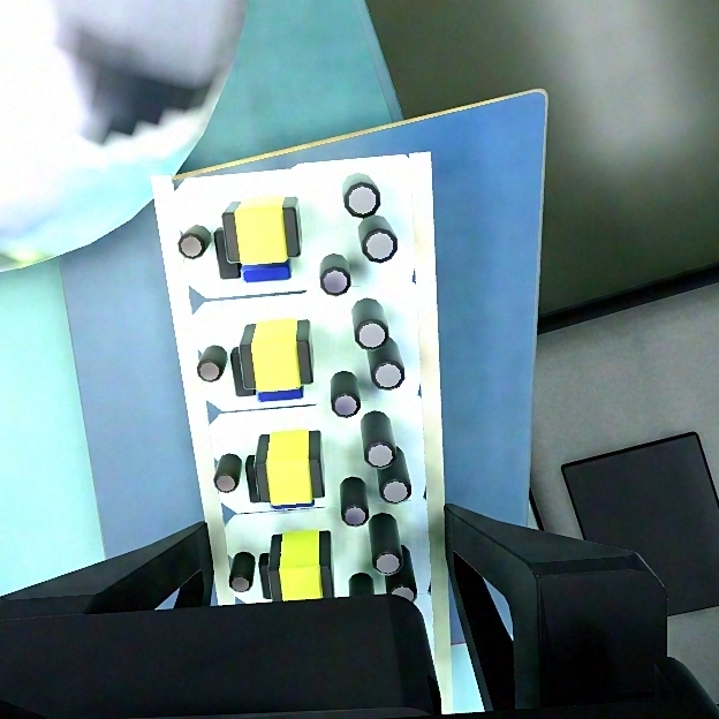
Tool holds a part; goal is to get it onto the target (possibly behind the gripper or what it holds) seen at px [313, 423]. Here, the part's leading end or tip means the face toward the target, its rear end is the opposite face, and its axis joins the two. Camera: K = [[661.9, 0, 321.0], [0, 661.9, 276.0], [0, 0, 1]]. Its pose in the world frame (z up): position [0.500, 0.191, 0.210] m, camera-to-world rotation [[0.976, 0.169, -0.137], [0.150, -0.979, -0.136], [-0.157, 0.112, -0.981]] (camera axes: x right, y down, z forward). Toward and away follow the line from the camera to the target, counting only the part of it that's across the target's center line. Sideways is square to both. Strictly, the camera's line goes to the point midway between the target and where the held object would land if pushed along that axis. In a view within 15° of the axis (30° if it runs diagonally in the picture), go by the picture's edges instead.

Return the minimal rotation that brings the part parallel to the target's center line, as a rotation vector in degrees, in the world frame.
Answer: [-8, -11, 0]
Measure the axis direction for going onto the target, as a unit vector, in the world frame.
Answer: [0.00, 0.00, -1.00]
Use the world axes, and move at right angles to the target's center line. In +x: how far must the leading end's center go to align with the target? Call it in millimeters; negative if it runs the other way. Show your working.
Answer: Move right ≈ -12.8 mm, along [0.97, -0.22, 0.00]
Move away from the camera ≈ -6.9 mm, along [-0.22, -0.97, 0.00]
x: -12.8 × 0.97 + -6.9 × -0.22 = -10.9 mm
So: -10.9
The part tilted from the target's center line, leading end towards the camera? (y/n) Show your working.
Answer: Leading end at (324, 510)
10 mm back along its center line: (325, 534)
If it were straight, that would be at (318, 528)
The difference has a component of 3.6 px away from the camera
At about 3.67 px/mm, that's 3.6 / 3.67 = 1.0 mm
Its rear end leans asin(1.0 / 10) = 6° that way, so its leading end points towards the camera
So: yes
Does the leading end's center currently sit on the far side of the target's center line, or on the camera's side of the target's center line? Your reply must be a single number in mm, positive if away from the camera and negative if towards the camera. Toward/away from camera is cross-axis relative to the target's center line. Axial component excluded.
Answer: 6.9
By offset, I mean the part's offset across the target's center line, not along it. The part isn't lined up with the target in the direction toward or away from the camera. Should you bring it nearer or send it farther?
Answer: Nearer
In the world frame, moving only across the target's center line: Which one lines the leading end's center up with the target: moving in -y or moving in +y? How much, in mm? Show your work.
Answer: Move right ≈ -12.8 mm, along [0.97, -0.22, 0.00]
Move away from the camera ≈ -6.9 mm, along [-0.22, -0.97, 0.00]
y: -12.8 × -0.22 + -6.9 × -0.97 = 9.5 mm
So: 9.5 mm +y
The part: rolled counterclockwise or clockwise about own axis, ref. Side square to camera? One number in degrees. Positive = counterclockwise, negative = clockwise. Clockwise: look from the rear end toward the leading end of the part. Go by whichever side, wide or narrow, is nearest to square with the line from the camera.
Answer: 4
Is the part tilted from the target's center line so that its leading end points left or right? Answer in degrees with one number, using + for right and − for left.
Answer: -12
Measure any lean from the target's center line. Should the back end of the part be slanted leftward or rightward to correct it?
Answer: It should be slanted leftward.
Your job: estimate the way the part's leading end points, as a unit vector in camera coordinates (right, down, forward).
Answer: [0.00, -0.28, 0.96]
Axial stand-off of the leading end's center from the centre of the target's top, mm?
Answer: 35.8 mm
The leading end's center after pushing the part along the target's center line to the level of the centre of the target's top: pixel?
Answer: (341, 458)
